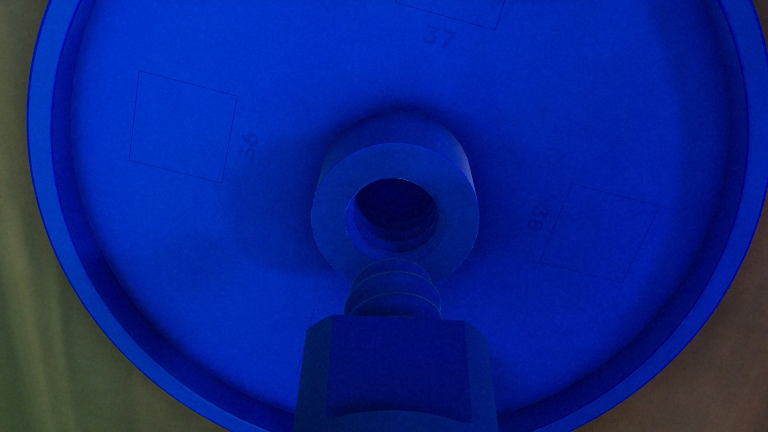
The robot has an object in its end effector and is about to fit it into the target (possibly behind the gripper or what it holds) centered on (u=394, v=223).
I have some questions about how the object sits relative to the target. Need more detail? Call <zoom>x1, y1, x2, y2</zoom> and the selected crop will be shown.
<zoom>210, 22, 620, 432</zoom>
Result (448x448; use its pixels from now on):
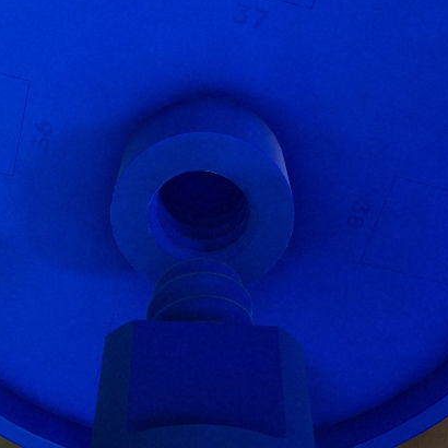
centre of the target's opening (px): (201, 219)
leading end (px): (200, 283)
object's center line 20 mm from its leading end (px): (200, 357)
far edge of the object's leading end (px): (199, 311)
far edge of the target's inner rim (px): (200, 267)
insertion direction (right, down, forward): [0.02, -0.44, 0.90]
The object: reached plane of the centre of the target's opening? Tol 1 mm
no
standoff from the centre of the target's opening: 21 mm
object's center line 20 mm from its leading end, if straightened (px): (199, 338)
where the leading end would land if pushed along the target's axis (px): (201, 236)
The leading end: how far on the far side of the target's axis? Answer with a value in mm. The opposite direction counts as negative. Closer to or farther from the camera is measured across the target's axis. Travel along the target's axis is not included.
5
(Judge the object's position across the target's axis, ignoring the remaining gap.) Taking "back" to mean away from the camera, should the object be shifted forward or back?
forward
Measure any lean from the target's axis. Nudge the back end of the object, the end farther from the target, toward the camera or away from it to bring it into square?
Toward the camera
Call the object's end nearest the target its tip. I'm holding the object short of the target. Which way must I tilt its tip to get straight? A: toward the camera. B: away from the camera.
B
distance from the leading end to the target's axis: 5 mm
